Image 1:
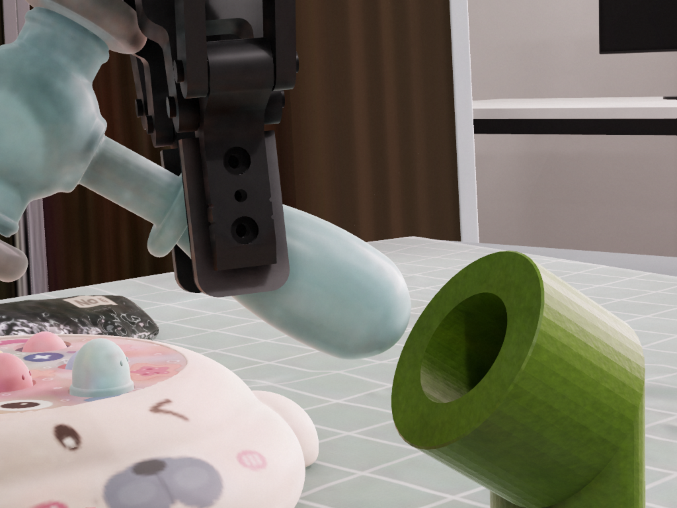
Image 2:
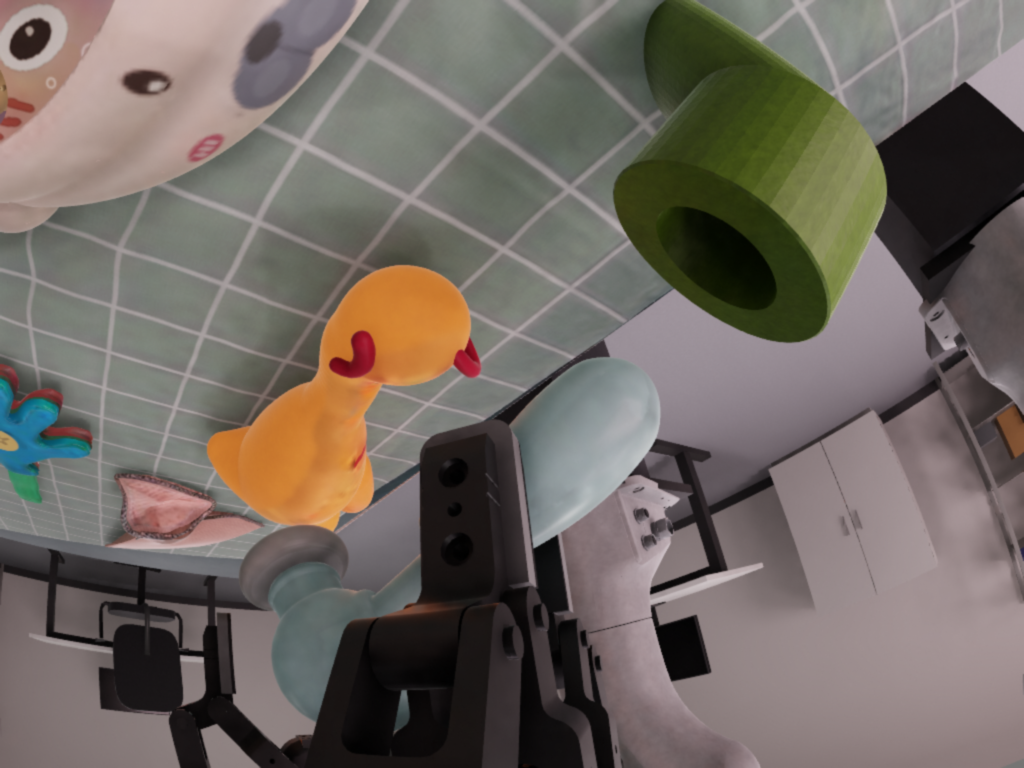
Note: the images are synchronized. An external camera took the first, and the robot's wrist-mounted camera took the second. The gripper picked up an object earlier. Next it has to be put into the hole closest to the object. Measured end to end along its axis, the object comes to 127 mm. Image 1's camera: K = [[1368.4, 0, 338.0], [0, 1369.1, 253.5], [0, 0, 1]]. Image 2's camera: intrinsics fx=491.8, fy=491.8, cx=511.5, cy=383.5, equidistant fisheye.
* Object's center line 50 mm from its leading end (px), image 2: [505, 510]
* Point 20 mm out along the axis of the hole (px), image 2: [670, 323]
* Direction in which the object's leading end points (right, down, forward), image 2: [0.72, -0.66, 0.19]
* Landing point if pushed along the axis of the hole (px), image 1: [486, 381]
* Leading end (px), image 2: [642, 375]
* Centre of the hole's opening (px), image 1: [462, 346]
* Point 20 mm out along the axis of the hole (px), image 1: [408, 313]
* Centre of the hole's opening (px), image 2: [715, 261]
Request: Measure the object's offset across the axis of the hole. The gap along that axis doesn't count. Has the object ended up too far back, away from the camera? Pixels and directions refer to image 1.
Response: No
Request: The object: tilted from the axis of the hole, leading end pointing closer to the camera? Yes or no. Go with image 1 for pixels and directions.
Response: Yes
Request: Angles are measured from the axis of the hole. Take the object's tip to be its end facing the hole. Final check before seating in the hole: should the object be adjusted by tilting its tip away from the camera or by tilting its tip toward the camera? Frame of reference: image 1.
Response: It should be adjusted by tilting its tip 12° away from the camera.
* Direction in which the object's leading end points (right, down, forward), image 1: [0.86, 0.47, 0.21]
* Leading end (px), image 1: [403, 330]
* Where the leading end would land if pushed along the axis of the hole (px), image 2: [702, 293]
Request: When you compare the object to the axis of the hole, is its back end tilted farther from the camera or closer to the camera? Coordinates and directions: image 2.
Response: Closer
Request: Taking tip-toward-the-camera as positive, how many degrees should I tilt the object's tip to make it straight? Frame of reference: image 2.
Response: 11 degrees
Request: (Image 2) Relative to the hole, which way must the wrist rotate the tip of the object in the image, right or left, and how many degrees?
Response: Left, 7 degrees
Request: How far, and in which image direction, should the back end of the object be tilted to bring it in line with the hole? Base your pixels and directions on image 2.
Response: 7° to the right
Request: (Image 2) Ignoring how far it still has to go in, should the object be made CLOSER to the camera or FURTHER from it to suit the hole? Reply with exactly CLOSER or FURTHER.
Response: CLOSER
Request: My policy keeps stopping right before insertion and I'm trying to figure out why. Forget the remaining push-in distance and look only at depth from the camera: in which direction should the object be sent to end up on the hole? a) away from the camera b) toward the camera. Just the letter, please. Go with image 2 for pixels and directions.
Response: b
